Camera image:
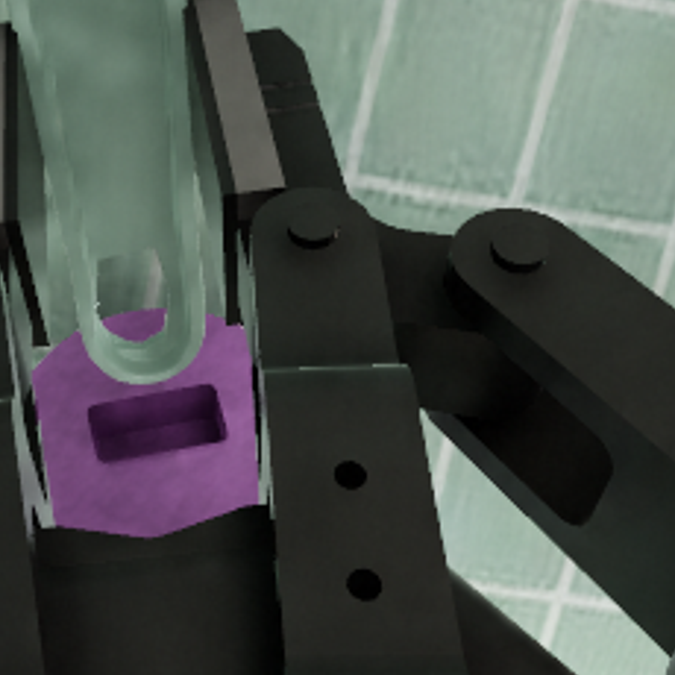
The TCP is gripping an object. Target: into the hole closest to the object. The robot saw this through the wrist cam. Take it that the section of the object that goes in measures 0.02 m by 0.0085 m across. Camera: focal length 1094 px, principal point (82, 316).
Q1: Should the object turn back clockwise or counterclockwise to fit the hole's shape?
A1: counterclockwise
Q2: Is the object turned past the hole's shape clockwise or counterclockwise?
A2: clockwise
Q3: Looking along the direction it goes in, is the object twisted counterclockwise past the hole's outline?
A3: No.
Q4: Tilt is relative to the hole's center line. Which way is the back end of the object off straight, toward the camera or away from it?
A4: Away from the camera, by 4.2°.
